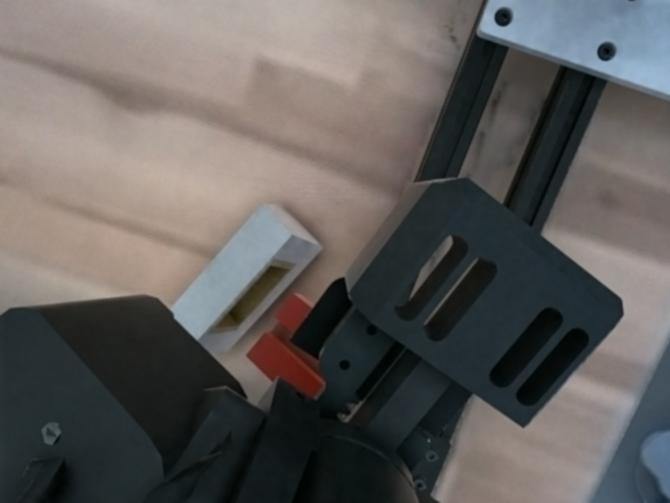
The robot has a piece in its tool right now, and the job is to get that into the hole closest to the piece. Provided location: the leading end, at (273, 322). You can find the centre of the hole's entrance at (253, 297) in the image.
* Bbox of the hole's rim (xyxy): [213, 265, 290, 328]
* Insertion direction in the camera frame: [-0.67, -0.67, 0.32]
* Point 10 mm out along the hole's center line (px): (264, 310)
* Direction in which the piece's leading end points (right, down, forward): [-0.77, -0.60, 0.23]
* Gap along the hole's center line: 18.4 mm
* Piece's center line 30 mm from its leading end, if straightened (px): (310, 366)
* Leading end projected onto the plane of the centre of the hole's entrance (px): (253, 298)
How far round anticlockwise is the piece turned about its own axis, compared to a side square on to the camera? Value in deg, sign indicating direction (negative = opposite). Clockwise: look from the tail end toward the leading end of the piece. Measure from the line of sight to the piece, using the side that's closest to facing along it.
13
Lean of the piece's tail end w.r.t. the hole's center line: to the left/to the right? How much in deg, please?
Right, 8°
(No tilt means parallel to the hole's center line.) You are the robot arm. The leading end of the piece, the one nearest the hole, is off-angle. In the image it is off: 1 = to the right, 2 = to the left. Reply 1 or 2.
2
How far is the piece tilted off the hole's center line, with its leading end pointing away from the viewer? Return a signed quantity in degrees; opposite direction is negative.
-3
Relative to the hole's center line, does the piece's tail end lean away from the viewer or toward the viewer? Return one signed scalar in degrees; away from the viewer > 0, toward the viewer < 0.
3
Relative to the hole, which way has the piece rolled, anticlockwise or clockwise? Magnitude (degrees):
Clockwise, 8°
